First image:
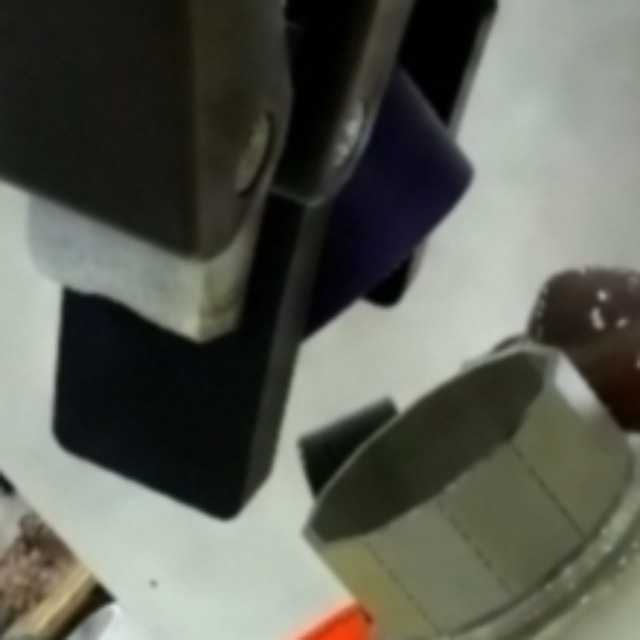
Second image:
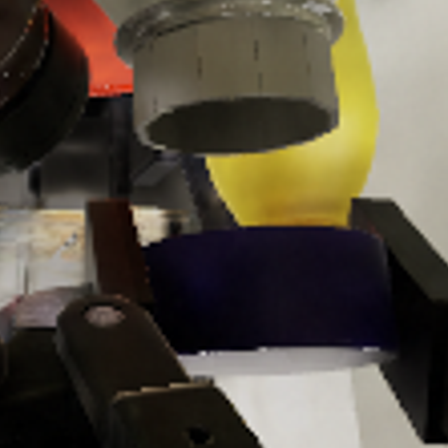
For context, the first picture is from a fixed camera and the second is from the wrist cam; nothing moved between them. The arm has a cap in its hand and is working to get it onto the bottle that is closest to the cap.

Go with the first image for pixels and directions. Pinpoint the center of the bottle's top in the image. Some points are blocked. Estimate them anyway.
(424, 444)
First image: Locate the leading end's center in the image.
(319, 289)
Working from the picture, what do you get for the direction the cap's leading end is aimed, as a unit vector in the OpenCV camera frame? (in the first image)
[0.62, 0.76, 0.21]
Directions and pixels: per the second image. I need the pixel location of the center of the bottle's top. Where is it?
(236, 128)
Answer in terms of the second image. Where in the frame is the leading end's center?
(251, 251)
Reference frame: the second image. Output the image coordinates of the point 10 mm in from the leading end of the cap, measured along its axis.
(258, 317)
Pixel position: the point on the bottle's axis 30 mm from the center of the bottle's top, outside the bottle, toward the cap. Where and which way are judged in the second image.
(255, 310)
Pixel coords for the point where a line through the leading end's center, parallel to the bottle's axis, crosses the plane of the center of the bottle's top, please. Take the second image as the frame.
(238, 124)
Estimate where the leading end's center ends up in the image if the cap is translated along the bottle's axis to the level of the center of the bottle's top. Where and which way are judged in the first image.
(438, 437)
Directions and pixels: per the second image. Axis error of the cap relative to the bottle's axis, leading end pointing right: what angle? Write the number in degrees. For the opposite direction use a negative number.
0.2
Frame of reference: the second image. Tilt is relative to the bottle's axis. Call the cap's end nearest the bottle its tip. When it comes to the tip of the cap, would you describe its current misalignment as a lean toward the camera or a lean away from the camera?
Away
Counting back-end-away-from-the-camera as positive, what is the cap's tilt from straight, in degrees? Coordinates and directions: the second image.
-1.7 degrees
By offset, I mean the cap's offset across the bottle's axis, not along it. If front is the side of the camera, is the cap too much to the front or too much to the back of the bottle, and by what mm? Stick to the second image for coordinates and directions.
Too much to the front, 2.0 mm.
